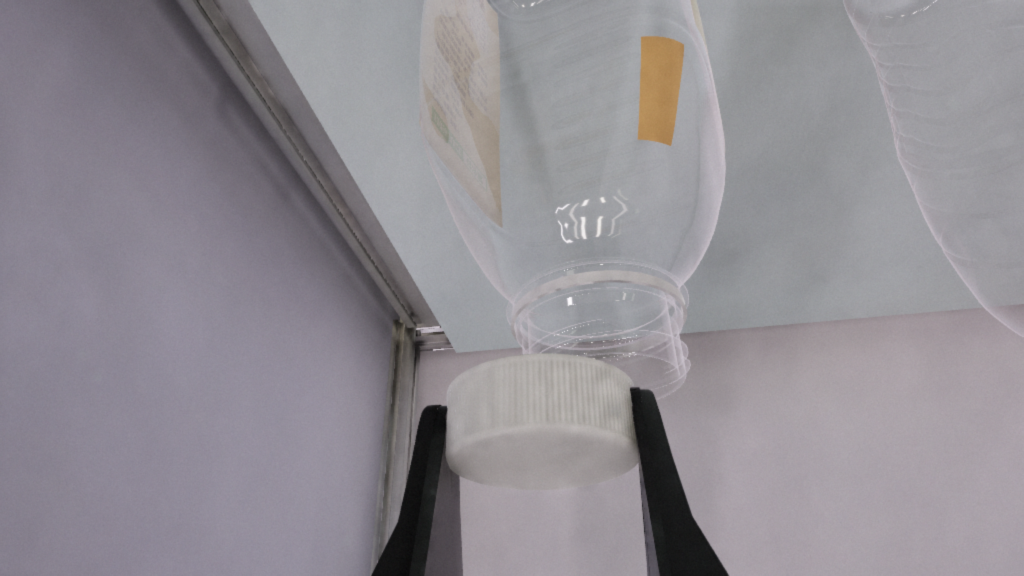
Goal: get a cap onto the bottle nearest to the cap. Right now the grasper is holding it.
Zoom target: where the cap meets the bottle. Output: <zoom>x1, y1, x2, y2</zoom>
<zoom>330, 146, 760, 576</zoom>
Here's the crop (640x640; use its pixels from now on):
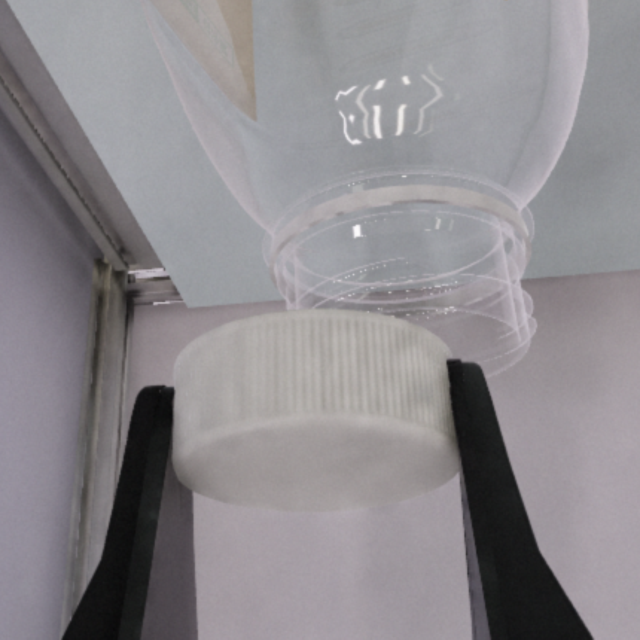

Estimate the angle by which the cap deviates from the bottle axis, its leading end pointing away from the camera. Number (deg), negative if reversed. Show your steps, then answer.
If it were straight, the cap would be seen about 70° from end-on
It's seen about 66° from end-on
Its tail end leans 70 - 66 = 4° towards the camera, so its leading end points away from the camera
Answer: 4
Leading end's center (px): (313, 372)
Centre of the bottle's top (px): (407, 355)
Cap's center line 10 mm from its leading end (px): (315, 435)
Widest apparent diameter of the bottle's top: 242 px
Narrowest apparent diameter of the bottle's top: 86 px
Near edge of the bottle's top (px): (410, 306)
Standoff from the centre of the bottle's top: 2.2 mm
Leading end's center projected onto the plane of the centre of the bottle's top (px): (312, 358)
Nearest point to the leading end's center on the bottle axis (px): (409, 369)
